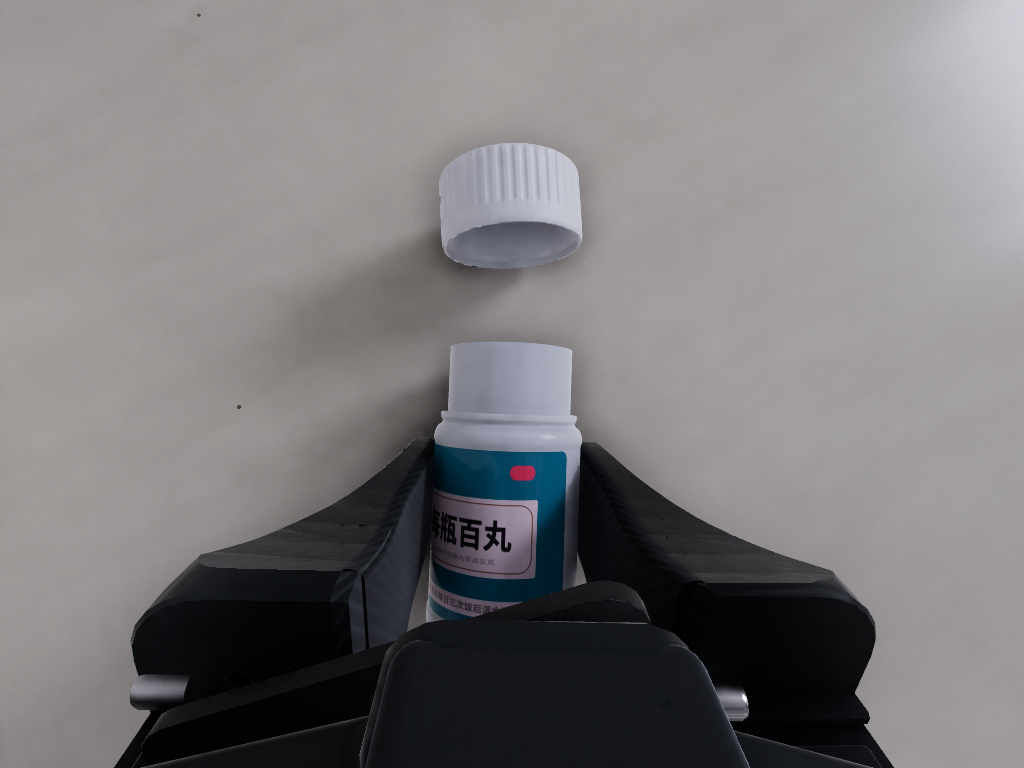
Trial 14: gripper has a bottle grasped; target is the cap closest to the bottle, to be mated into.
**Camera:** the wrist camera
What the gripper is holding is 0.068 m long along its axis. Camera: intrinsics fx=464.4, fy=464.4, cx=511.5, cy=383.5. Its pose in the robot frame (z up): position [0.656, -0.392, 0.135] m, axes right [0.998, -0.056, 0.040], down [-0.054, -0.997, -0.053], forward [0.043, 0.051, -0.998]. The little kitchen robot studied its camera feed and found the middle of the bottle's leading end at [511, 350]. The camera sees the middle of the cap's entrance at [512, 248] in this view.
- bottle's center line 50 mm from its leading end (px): [503, 551]
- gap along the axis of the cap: 26.0 mm
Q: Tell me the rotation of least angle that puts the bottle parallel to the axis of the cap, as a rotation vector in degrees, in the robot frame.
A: [-1, 0, 5]
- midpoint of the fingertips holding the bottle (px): [505, 471]
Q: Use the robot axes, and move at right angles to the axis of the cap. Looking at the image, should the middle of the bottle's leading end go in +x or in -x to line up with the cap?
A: +x
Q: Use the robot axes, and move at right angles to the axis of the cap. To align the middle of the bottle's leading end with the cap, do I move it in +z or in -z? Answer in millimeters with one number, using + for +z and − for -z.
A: 0.2
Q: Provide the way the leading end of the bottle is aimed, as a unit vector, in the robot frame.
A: [0.09, 1.00, 0.01]
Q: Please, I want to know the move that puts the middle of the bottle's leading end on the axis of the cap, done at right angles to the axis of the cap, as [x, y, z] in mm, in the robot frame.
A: [1.7, 0.0, 0.2]
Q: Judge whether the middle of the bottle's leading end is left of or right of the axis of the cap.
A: left
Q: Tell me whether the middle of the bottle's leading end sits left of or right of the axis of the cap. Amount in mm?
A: left, 1.7 mm
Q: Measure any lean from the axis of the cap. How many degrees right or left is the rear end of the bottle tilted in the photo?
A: 5° left.
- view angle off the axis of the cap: 71°
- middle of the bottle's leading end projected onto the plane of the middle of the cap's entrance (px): [505, 248]
